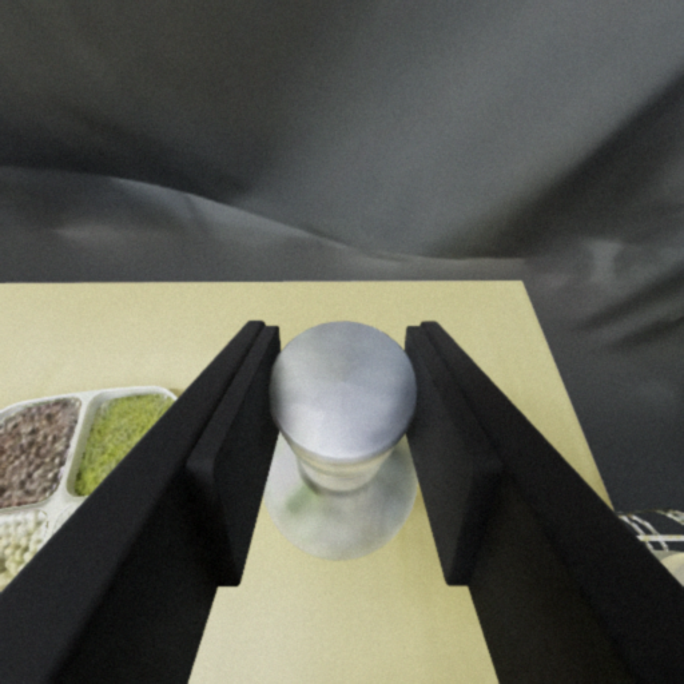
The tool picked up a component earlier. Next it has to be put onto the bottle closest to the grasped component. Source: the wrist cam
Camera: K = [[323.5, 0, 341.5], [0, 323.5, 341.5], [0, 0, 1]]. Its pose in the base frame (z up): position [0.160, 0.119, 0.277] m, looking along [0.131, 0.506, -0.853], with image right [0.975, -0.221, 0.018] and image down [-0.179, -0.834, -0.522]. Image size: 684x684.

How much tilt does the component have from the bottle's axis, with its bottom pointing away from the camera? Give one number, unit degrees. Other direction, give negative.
2
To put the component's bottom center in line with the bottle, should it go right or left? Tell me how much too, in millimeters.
0 mm
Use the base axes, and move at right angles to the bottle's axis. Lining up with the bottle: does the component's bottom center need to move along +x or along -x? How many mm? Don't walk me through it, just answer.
0 mm
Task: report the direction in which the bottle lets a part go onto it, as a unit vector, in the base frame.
[0.00, 0.00, -1.00]
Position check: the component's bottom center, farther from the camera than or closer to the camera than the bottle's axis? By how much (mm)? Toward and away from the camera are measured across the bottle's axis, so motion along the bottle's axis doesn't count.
0 mm
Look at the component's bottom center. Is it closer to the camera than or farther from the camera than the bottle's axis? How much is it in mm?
0 mm
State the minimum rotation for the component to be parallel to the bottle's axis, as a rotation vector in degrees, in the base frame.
[-2, 1, 0]
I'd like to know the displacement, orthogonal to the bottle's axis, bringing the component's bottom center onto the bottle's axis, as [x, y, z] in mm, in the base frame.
[0.1, -0.4, 0.0]
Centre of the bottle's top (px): [342, 423]
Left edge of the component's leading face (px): [284, 412]
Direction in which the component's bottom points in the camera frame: [-0.01, 0.49, 0.87]
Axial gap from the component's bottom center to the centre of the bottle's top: 5 mm
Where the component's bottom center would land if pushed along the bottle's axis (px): [341, 421]
